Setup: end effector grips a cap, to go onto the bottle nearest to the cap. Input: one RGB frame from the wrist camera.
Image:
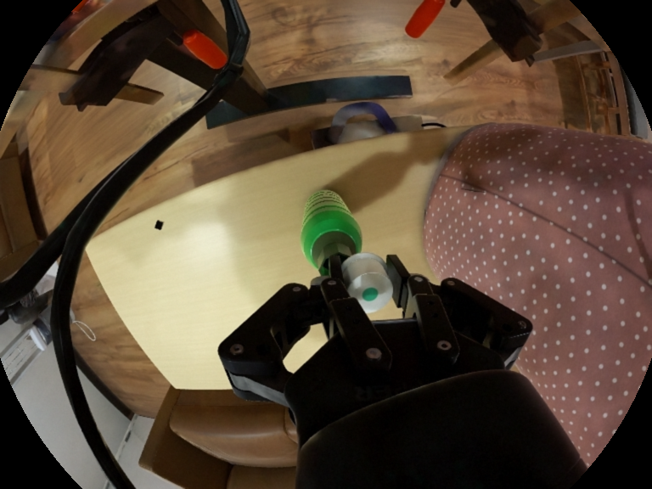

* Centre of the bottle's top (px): (338, 270)
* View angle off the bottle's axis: 28.1 deg
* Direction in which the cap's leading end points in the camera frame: [-0.06, -0.38, 0.92]
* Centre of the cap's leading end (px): (362, 275)
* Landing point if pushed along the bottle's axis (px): (358, 266)
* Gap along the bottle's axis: 14.7 mm
